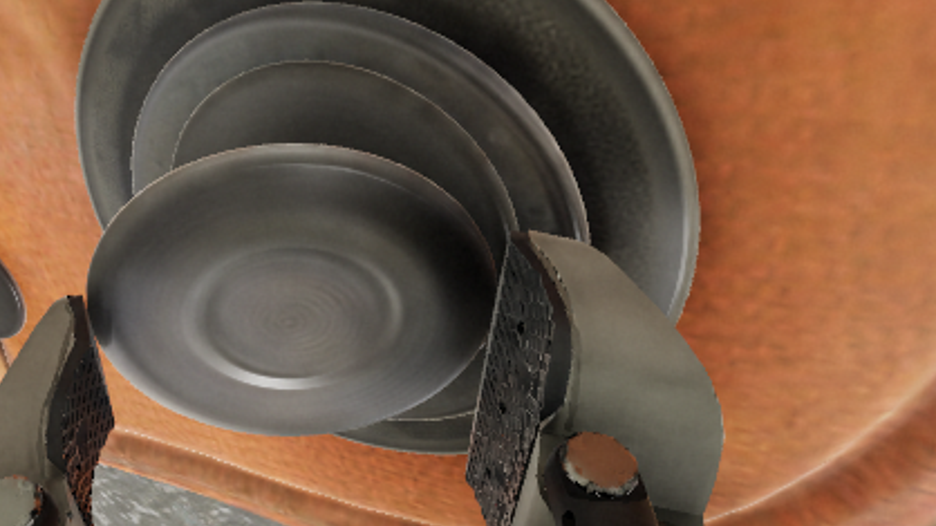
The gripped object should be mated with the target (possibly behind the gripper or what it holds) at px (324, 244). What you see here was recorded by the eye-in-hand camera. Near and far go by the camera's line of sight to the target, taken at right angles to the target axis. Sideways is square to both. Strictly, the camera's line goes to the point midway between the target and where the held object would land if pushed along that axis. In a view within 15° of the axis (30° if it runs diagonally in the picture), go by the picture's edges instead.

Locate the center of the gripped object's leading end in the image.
(291, 309)
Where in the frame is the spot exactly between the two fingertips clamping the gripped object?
(290, 288)
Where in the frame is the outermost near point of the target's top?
(419, 105)
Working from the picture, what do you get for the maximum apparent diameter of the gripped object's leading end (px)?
406
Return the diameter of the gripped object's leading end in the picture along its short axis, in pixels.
284
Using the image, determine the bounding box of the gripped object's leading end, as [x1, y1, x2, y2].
[88, 141, 493, 426]
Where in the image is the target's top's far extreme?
(257, 343)
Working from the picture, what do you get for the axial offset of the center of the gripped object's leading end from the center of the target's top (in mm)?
16.4
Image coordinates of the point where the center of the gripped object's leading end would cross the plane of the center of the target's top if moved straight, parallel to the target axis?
(324, 261)
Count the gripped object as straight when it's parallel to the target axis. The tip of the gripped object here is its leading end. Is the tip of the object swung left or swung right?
It's swung left.
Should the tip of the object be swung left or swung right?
It should be swung right.
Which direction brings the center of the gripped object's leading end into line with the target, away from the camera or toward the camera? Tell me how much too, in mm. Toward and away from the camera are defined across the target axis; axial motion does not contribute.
3.8 mm toward
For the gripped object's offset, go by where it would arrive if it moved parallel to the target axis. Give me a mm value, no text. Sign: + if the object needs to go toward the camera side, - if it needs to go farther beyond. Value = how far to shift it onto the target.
3.8
